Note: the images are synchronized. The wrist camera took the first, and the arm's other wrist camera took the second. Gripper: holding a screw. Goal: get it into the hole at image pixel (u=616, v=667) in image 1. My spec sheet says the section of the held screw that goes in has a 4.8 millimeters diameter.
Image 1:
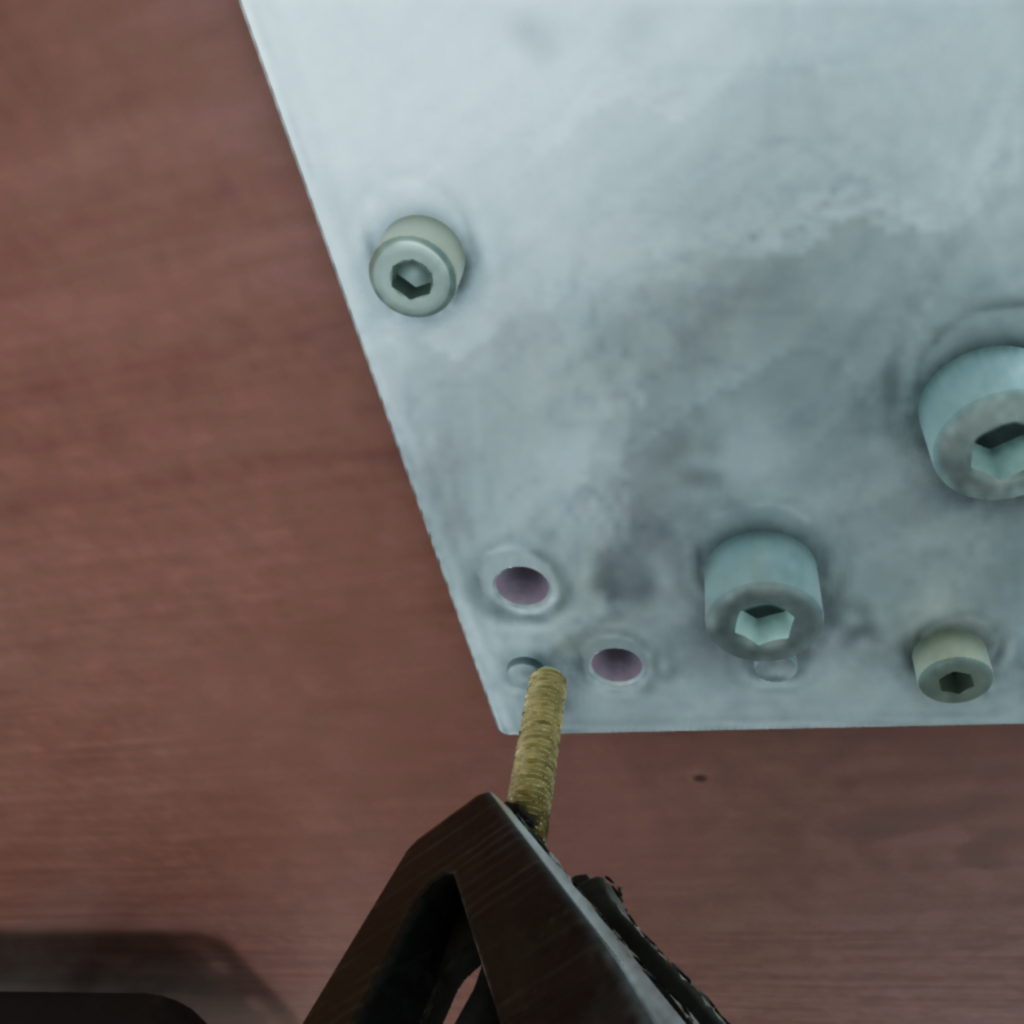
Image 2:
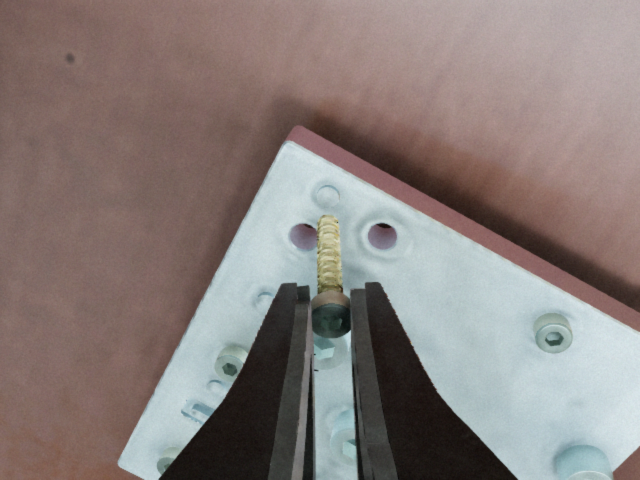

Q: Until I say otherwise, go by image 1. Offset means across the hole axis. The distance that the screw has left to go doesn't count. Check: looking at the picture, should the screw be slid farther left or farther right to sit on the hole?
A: Farther right
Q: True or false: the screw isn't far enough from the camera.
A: True
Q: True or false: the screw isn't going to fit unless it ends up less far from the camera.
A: False
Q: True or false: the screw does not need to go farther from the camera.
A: False
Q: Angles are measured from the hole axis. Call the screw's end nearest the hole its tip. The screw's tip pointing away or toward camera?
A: away
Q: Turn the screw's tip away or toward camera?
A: toward
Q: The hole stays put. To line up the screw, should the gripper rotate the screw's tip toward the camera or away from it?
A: Rotate the tip 12.1° toward the camera.
